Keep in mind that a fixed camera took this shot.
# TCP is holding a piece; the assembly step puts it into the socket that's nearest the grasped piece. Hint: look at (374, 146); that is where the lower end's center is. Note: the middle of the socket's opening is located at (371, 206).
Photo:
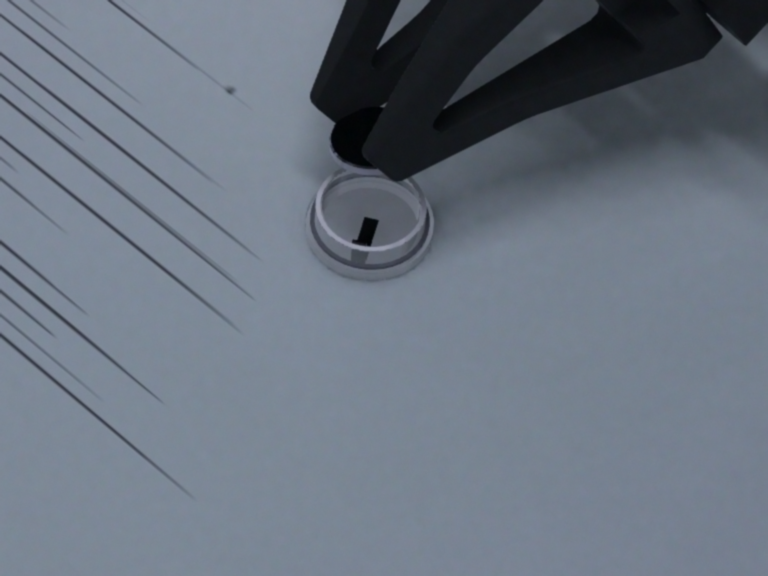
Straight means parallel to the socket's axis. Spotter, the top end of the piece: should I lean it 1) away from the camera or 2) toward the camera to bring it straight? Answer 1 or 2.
2
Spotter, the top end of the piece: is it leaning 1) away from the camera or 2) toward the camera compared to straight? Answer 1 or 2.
1
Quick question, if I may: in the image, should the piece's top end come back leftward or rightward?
It should come back 6° rightward.
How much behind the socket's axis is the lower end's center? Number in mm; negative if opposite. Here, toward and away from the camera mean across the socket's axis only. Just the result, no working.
0.1
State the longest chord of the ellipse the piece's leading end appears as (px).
90 px
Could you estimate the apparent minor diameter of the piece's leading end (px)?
62 px
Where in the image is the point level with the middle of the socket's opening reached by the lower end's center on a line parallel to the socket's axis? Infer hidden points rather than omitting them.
(370, 205)
